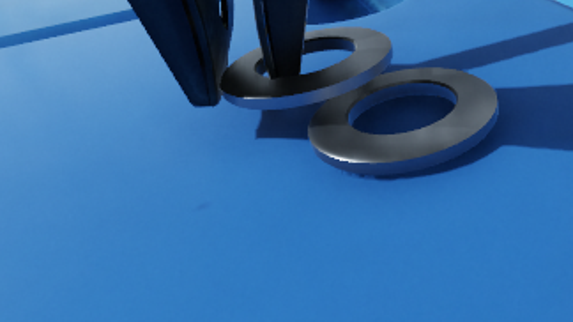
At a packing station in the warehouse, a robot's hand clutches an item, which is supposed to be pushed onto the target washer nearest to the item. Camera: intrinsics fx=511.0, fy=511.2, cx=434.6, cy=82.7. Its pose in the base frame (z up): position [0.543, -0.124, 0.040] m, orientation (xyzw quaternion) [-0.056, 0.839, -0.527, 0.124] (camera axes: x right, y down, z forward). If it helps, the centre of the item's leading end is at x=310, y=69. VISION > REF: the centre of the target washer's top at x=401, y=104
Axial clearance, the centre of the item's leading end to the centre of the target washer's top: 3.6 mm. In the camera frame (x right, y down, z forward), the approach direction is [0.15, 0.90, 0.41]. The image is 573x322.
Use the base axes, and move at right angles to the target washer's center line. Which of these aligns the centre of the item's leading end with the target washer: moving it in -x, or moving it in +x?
-x
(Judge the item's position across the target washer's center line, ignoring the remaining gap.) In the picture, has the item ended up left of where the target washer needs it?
Yes
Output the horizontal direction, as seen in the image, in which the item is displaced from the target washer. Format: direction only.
left
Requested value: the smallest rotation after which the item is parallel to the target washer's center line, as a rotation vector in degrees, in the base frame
[0, 0, 0]
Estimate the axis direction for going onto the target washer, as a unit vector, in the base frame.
[0.00, 0.00, -1.00]
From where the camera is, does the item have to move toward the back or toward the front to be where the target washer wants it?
front
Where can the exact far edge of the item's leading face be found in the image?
x=309, y=43
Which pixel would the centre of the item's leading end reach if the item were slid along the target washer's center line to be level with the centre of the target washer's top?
x=315, y=88
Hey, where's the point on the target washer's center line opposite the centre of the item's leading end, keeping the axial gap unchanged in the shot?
x=397, y=84
